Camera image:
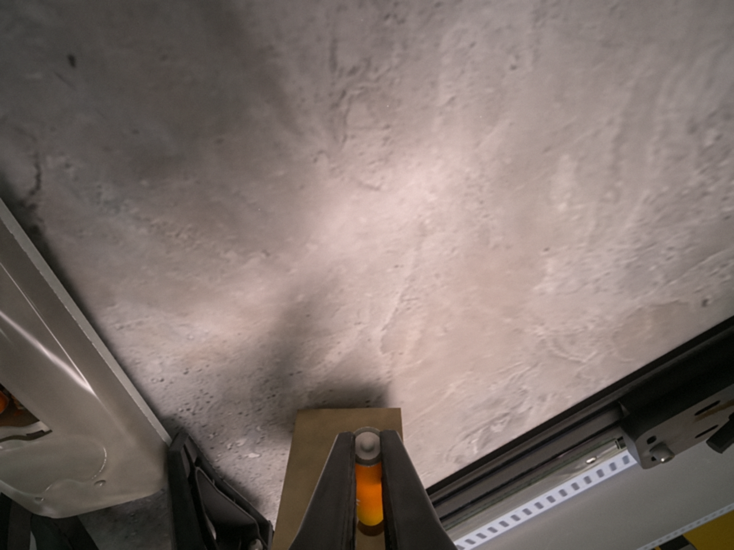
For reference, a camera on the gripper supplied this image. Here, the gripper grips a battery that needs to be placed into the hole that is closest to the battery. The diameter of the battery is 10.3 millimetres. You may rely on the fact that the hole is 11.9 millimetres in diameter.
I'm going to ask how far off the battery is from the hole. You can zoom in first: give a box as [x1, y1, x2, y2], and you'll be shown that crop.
[280, 400, 430, 550]
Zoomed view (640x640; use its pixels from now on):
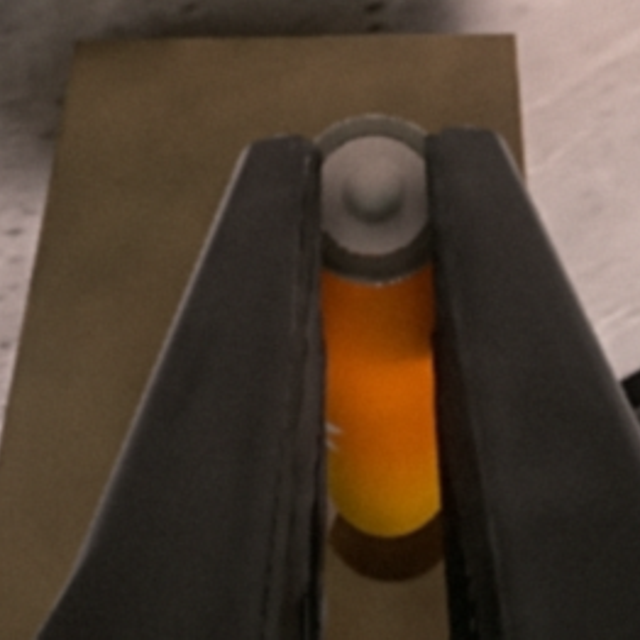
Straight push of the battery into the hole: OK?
Not yet. Swing the battery's tail end 3.0° further from the camera, pivoting on its leading end. Then slide it straight in.
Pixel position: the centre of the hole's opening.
[391, 493]
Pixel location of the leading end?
[388, 463]
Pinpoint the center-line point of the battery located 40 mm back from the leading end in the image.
[374, 218]
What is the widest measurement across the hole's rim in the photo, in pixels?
170 px
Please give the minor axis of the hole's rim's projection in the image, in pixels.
150 px
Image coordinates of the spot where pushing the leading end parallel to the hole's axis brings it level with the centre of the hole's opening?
[390, 486]
